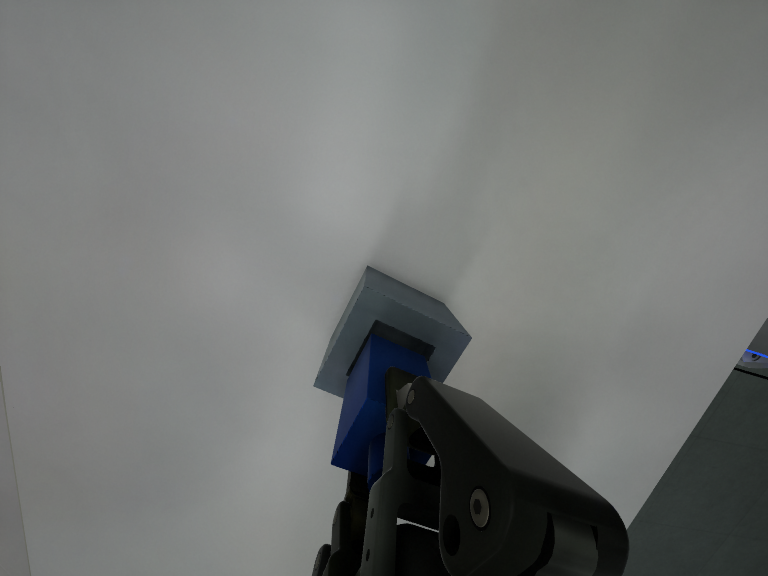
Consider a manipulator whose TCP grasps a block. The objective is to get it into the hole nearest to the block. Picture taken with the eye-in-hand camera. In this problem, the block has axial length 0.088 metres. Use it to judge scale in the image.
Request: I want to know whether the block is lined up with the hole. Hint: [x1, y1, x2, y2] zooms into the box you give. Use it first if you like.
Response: [270, 270, 460, 460]
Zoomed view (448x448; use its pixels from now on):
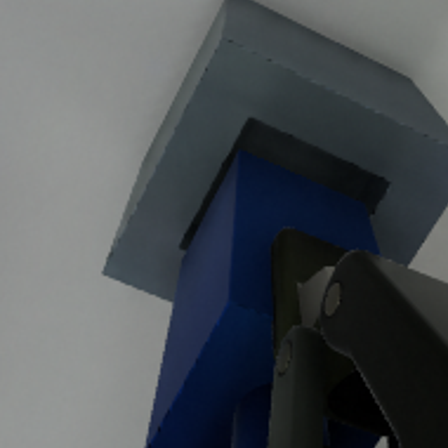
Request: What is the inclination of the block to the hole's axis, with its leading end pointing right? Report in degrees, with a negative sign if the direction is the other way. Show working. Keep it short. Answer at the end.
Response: Leading end at (272, 232)
10 mm back along its center line: (273, 251)
If it were straight, that would be at (273, 250)
The difference has a component of 0.6 px left
At about 3.27 px/mm, that's 0.6 / 3.27 = 0.2 mm
Its back end leans asin(0.2 / 10) = 1° that way, so its leading end points right
Answer: 1
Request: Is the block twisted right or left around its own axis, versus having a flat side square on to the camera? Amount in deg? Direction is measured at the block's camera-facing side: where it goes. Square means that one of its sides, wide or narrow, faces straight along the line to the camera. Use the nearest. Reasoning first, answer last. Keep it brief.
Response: Across its leading end, its midline runs from (209, 206) to (333, 258)
Square to the camera, that would run from (203, 235) to (341, 229)
So it's rolled about 28° right
Answer: Right, 28°
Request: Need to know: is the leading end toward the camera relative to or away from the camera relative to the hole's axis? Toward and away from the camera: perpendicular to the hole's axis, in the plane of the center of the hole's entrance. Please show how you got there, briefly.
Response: Leading end at (272, 232), hole at (284, 215)
Gap along the axis ≈ 0.7 mm
Pushed straight in, it lands at (272, 231)
Its miss has a component of 14.3 px away from the camera
Scale that way ≈ 2.75 px/mm
Offset = 14.3 / 2.75 = 5.2 mm
Answer: Away
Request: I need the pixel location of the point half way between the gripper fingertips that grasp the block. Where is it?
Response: (274, 322)
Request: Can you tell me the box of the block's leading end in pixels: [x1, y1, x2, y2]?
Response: [180, 148, 365, 310]
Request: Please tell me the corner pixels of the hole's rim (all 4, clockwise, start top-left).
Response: (248, 116), (392, 182), (316, 306), (177, 248)
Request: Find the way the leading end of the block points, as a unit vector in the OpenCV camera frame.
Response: [-0.02, -0.27, 0.96]
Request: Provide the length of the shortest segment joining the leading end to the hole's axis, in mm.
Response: 6.8 mm
